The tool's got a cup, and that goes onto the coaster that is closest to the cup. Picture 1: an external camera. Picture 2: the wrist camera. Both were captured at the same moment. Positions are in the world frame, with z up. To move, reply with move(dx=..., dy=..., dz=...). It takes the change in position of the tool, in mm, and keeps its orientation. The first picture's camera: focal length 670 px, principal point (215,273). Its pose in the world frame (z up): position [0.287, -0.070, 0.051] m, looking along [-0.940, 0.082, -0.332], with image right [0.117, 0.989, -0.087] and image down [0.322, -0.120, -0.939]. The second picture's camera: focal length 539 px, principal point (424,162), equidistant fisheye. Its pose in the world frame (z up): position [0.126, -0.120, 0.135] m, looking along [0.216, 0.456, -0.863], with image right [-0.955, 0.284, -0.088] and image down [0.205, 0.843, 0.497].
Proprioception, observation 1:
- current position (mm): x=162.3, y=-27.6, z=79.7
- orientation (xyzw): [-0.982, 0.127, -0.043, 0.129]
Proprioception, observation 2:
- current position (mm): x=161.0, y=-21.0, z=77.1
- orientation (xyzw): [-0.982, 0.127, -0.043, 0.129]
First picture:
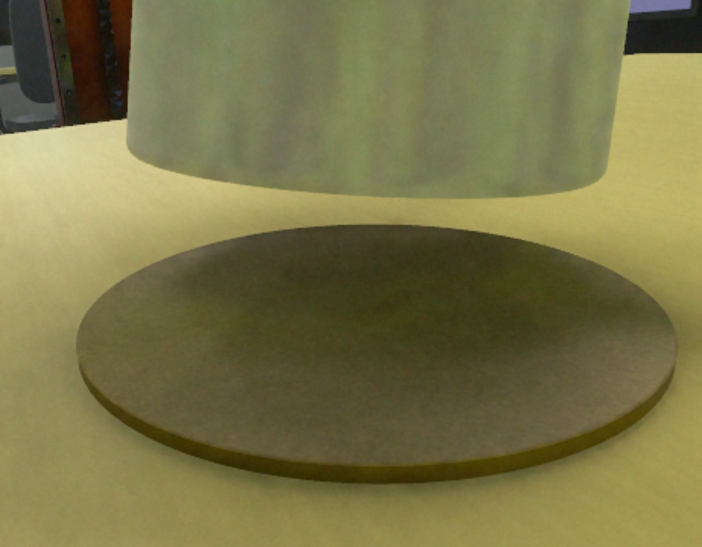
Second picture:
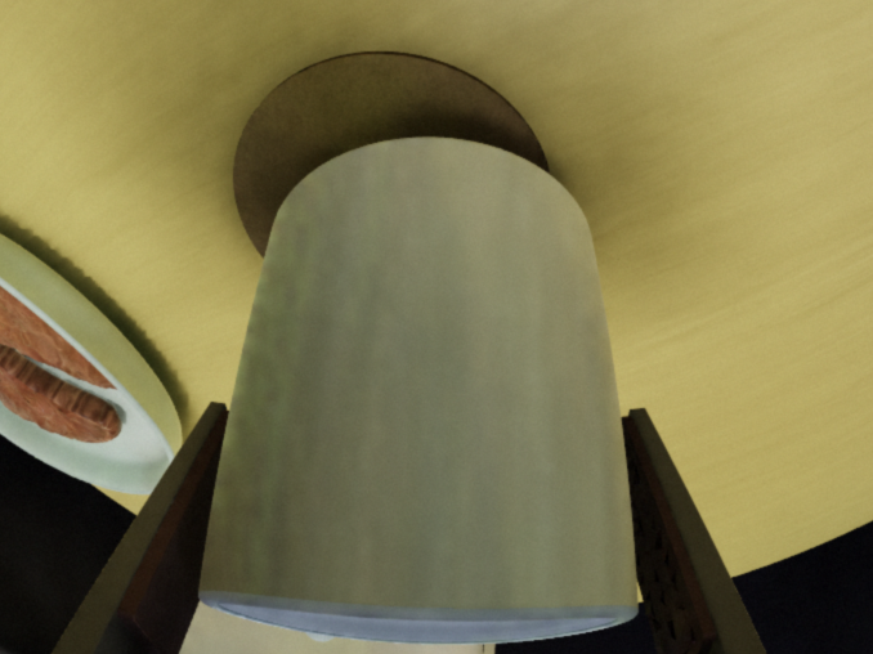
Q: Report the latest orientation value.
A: [-0.982, 0.127, -0.043, 0.129]
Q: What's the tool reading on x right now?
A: 161.0
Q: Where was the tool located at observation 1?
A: x=162.3, y=-27.6, z=79.7
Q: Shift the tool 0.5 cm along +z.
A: move(dx=0.0, dy=0.0, dz=5.0)
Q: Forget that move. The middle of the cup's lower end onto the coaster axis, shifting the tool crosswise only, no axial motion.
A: move(dx=14.2, dy=-5.1, dz=0.0)
